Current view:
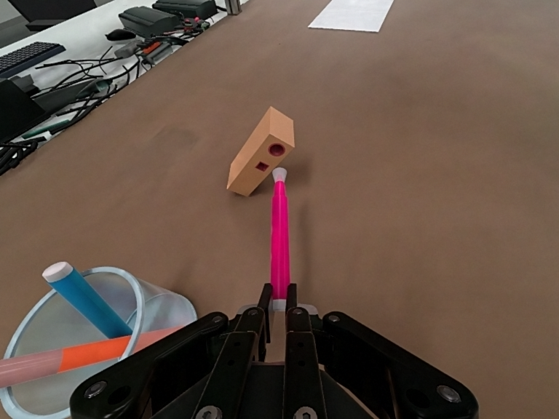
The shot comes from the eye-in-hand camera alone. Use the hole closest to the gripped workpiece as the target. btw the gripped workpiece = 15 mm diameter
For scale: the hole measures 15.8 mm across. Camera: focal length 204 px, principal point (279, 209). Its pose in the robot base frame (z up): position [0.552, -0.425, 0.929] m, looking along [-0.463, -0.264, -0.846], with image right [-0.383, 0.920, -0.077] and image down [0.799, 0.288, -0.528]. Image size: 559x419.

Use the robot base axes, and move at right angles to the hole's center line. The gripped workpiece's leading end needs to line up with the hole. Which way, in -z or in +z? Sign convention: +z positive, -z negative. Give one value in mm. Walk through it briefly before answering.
Move right ≈ -3.2 mm, along [-0.38, 0.92, -0.09]
Move away from the camera ≈ 1.6 mm, along [0.03, -0.08, -1.00]
z: -3.2 × -0.09 + 1.6 × -1.0 = -1.3 mm
Final answer: -1.3
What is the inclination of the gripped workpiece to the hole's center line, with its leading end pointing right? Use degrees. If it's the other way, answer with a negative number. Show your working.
Leading end at (279, 171)
50 mm back along its center line: (279, 212)
If it were straight, that would be at (279, 212)
The difference has a component of 0.1 px right
At about 1.1 px/mm, that's 0.1 / 1.1 = 0.1 mm
Its back end leans asin(0.1 / 50) = 0° that way
Final answer: 0
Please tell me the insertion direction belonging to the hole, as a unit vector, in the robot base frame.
[-0.92, -0.39, 0.00]
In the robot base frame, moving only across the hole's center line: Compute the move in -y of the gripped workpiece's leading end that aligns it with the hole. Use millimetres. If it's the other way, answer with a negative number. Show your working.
Move right ≈ -3.2 mm, along [-0.38, 0.92, -0.09]
Move away from the camera ≈ 1.6 mm, along [0.03, -0.08, -1.00]
y: -3.2 × 0.92 + 1.6 × -0.08 = -3.1 mm
Final answer: 3.1
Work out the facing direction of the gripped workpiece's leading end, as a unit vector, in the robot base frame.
[-0.92, -0.39, 0.01]
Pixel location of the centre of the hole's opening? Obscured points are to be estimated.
(276, 150)
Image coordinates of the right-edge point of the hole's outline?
(283, 150)
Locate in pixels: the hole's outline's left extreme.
(269, 149)
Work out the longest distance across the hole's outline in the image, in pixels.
14 px
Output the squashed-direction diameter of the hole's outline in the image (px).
11 px
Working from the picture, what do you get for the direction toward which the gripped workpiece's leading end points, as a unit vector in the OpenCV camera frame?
[0.00, -0.85, 0.52]
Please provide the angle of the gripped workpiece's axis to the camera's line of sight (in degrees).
48°
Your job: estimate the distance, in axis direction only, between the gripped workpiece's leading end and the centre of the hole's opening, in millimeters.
33.5 mm
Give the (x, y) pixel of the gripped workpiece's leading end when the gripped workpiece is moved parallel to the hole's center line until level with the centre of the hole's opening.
(279, 148)
